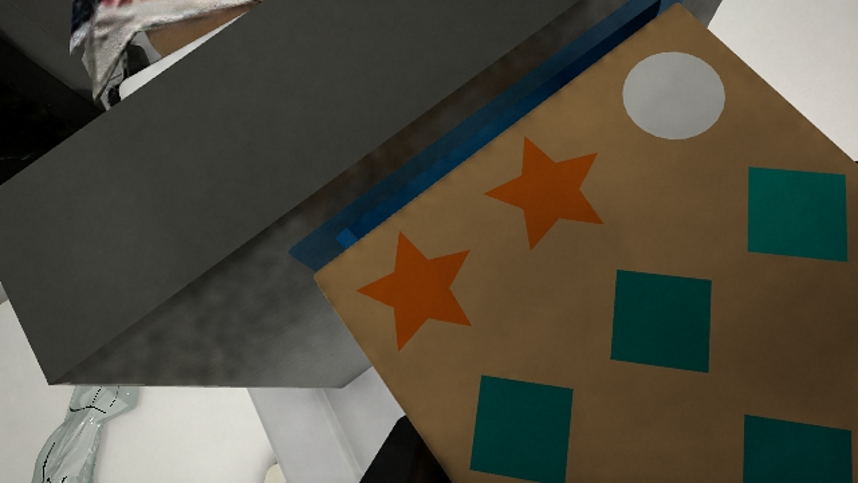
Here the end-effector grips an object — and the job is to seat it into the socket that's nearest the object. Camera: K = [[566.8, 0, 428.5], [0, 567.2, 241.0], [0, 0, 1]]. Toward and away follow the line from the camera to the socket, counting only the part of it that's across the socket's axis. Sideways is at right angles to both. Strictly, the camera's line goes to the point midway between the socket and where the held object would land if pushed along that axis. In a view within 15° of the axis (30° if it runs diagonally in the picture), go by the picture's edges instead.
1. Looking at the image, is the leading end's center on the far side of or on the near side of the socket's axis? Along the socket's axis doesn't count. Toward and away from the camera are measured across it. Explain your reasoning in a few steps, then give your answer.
Leading end at (499, 203), socket at (503, 186)
Gap along the axis ≈ 5.2 mm
Pushed straight in, it lands at (480, 181)
Its miss has a component of 18.7 px to the near side
Scale that way ≈ 1.58 px/mm
Offset = 18.7 / 1.58 = 11.8 mm
Answer: near side
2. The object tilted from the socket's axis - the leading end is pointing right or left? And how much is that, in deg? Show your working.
Leading end at (499, 203)
50 mm back along its center line: (708, 455)
If it were straight, that would be at (707, 456)
The difference has a component of 1.4 px right
At about 6.87 px/mm, that's 1.4 / 6.87 = 0.2 mm
Its rear end leans asin(0.2 / 50) = 0° that way
Answer: 0°
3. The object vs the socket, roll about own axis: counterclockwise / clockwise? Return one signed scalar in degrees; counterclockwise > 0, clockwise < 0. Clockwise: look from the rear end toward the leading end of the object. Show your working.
Across its leading end, its midline runs from (364, 304) to (630, 105)
Matched to the socket, that would run from (364, 304) to (630, 105)
So it's rolled about 0°
Answer: 0
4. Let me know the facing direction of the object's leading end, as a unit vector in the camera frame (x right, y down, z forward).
[-0.58, -0.76, 0.28]
